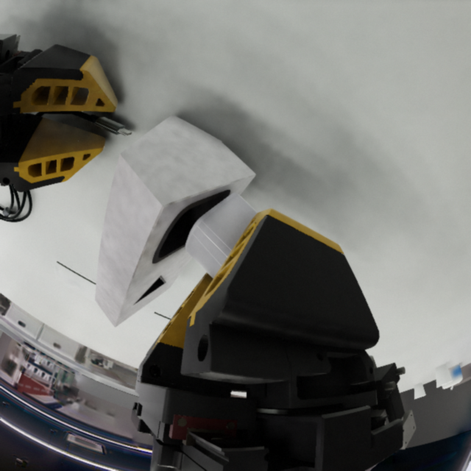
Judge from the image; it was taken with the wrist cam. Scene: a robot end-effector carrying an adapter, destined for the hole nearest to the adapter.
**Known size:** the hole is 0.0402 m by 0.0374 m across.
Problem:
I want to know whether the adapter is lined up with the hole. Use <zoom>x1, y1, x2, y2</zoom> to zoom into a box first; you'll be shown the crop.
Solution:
<zoom>120, 140, 270, 290</zoom>
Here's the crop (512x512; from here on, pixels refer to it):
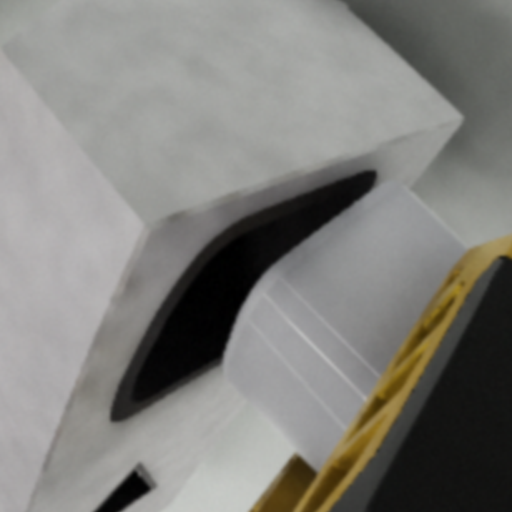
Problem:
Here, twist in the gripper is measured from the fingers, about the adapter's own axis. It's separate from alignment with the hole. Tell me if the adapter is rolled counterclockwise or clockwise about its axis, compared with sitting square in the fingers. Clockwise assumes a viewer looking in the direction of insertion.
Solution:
counterclockwise
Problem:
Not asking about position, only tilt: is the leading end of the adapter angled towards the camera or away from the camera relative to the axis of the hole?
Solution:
towards
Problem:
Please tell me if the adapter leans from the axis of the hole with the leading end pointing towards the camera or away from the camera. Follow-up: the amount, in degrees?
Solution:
2 degrees towards
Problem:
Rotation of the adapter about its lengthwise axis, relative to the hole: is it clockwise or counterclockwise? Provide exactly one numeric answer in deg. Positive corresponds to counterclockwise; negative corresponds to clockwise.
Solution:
+20
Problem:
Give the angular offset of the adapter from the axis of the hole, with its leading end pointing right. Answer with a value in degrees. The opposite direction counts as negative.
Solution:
-2
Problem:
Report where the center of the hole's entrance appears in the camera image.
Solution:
x=241, y=299
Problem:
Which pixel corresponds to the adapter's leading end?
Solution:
x=301, y=277
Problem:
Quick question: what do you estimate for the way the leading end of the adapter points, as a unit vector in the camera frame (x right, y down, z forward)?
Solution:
[-0.70, -0.71, 0.08]
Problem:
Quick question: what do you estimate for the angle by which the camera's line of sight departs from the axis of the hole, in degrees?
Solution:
74
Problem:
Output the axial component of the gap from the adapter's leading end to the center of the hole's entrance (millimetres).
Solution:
4.0
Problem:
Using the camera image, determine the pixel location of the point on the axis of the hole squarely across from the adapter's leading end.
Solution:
x=258, y=317
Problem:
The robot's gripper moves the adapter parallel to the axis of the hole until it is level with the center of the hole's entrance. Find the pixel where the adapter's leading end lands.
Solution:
x=284, y=258
